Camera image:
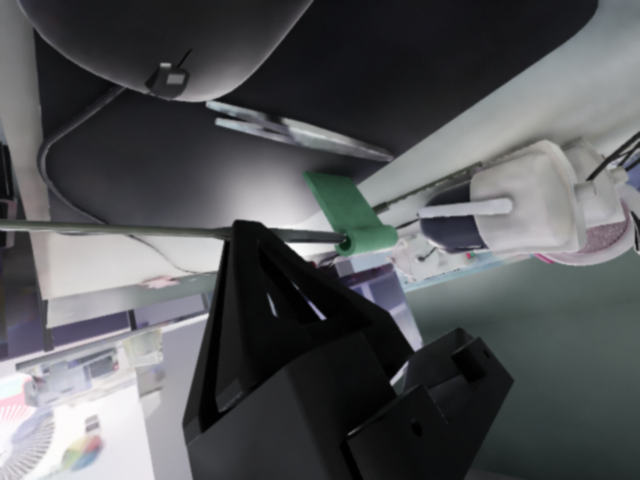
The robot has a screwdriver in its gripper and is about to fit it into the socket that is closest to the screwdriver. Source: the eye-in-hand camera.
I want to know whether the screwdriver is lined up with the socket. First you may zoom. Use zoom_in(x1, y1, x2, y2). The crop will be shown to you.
zoom_in(290, 190, 390, 290)
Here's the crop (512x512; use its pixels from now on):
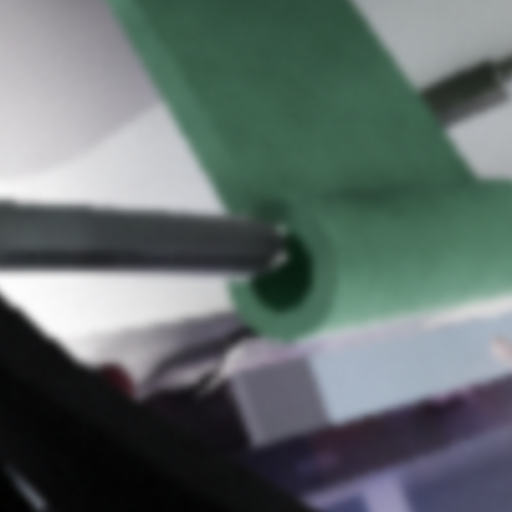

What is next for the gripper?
Tilt the screwdriver's rear end 5.9° toward the bottom of the picture, pivoting on its leading end. Move the screwdriver 3.1 mm toward the bottom of the picture. Then guide it straight in.

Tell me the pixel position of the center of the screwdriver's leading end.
[270, 248]

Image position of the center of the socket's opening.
[279, 270]

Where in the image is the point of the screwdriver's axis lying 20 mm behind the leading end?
[169, 244]

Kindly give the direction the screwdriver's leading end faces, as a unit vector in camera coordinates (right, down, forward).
[0.69, 0.02, 0.73]

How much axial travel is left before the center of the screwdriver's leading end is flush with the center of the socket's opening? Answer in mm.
1.9 mm

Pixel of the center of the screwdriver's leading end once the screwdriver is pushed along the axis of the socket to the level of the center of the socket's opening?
[279, 247]

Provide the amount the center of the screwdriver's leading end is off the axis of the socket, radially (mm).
3.2
